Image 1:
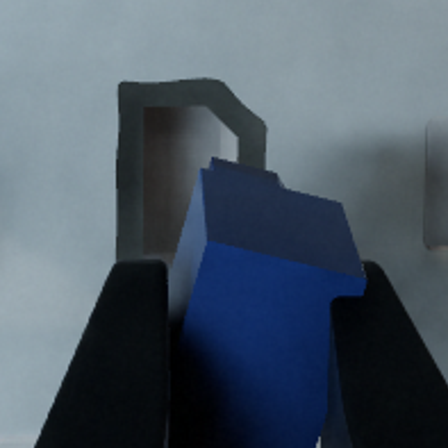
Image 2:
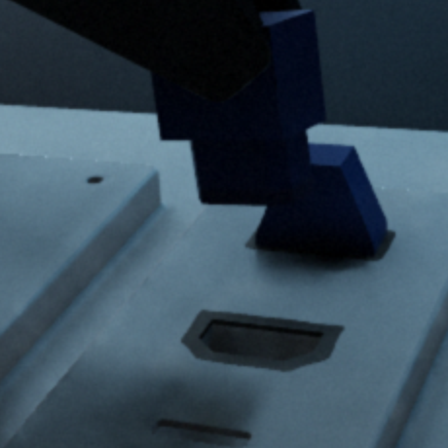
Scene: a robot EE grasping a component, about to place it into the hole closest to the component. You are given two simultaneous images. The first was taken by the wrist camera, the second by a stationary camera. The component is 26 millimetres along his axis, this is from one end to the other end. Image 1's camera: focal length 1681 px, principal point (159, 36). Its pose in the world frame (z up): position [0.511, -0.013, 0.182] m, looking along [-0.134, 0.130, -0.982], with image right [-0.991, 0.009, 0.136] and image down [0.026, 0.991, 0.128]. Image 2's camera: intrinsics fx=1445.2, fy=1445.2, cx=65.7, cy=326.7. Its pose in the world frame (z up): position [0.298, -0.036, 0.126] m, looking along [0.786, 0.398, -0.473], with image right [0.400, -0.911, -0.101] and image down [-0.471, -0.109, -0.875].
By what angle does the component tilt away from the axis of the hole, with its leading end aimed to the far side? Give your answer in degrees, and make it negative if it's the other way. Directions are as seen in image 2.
-10
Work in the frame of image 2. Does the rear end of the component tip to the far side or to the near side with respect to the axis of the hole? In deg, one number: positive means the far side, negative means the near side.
10
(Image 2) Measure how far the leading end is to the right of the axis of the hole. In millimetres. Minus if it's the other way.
0
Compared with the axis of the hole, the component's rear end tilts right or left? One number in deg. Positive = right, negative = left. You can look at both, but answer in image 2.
-4
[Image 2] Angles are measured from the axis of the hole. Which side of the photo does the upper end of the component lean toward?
The left.
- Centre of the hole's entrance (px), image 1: (190, 193)
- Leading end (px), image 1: (231, 252)
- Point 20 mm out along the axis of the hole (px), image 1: (224, 241)
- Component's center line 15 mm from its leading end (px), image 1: (238, 323)
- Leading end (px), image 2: (252, 198)
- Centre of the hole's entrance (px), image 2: (258, 340)
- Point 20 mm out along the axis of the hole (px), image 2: (252, 223)
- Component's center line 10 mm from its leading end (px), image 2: (244, 131)
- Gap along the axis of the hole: 24 mm
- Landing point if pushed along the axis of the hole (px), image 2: (258, 340)
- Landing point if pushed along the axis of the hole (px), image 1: (189, 193)
